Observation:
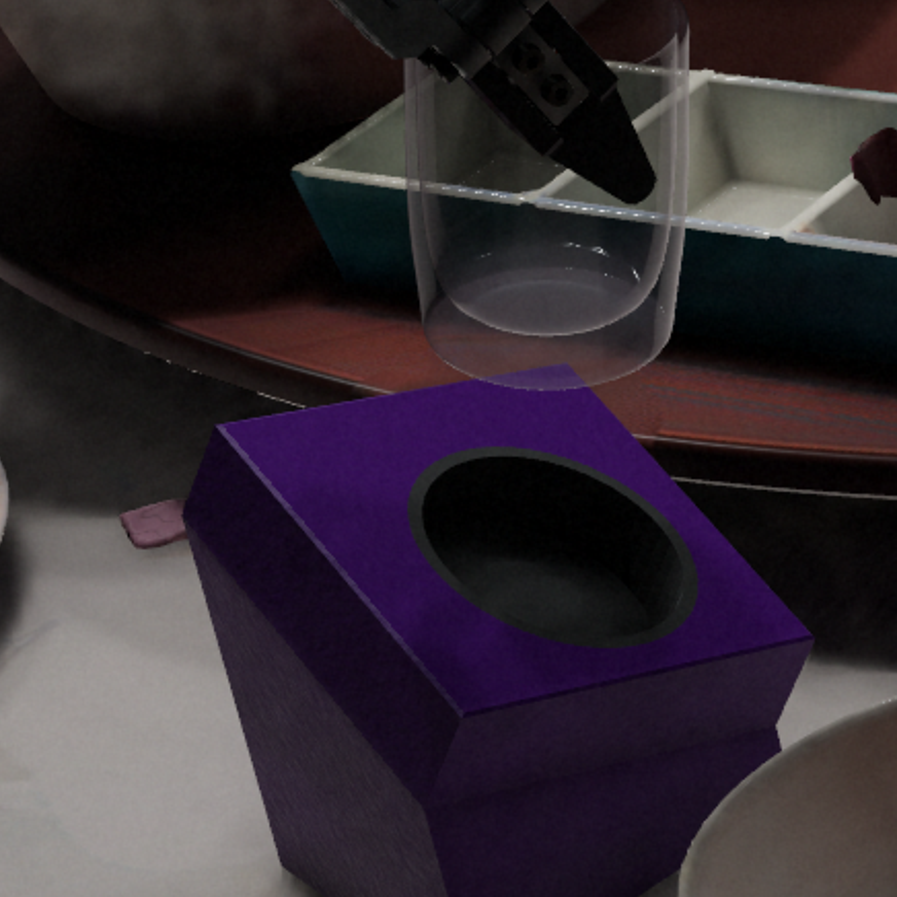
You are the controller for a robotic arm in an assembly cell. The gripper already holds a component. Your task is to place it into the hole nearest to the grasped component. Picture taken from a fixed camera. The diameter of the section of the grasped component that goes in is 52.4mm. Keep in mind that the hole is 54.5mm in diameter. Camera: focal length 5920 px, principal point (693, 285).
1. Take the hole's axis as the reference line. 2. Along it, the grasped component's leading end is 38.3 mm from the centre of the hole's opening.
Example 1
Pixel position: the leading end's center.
(547, 328)

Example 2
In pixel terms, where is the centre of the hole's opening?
(553, 545)

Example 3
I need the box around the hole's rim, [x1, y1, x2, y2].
[421, 456, 684, 637]

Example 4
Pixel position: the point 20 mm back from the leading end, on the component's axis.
(547, 239)

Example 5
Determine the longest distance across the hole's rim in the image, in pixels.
276

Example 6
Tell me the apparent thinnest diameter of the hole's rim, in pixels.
159

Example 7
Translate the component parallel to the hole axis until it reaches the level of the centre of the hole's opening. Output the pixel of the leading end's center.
(487, 476)

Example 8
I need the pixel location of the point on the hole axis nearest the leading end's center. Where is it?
(615, 396)

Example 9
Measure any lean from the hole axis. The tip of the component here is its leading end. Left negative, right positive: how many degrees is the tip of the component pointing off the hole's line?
19°

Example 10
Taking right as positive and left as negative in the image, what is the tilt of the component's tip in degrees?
19°

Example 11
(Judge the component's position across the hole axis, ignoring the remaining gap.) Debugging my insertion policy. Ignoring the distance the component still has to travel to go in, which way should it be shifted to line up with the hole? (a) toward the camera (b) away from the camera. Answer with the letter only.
a

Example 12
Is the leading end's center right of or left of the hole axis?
Left

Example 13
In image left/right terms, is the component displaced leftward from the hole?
Yes

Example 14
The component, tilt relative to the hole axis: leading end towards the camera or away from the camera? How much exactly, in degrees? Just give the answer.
1 degree towards
